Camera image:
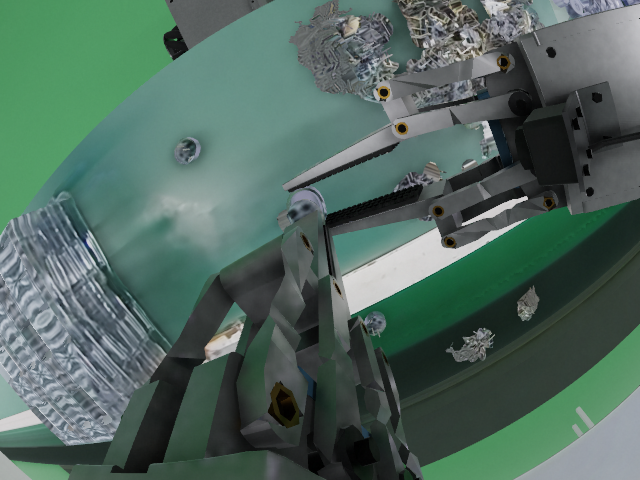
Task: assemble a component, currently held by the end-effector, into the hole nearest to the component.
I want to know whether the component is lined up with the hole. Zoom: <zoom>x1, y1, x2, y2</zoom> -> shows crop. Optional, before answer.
<zoom>260, 170, 360, 270</zoom>
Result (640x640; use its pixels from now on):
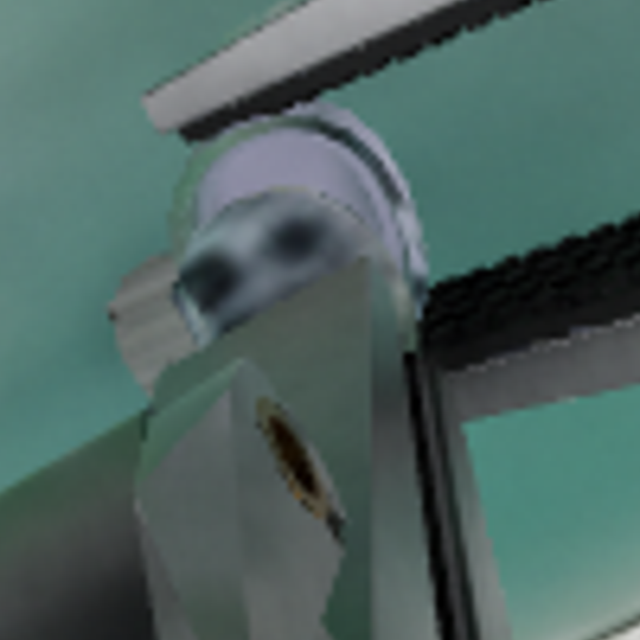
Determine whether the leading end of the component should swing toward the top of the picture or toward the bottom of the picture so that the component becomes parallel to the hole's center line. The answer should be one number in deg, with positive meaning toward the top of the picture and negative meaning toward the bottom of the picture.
-7
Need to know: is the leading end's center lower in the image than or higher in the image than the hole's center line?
lower
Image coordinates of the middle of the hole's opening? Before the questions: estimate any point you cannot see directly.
(299, 255)
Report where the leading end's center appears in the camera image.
(298, 309)
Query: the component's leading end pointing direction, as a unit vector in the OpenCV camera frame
[-0.03, -0.42, 0.91]
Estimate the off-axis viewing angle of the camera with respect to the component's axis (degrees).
21°
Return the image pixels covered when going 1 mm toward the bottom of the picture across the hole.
10.3
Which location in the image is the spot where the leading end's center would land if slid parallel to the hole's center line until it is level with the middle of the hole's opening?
(300, 291)
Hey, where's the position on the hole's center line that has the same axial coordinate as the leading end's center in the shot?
(298, 271)
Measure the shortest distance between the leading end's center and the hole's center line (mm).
4 mm
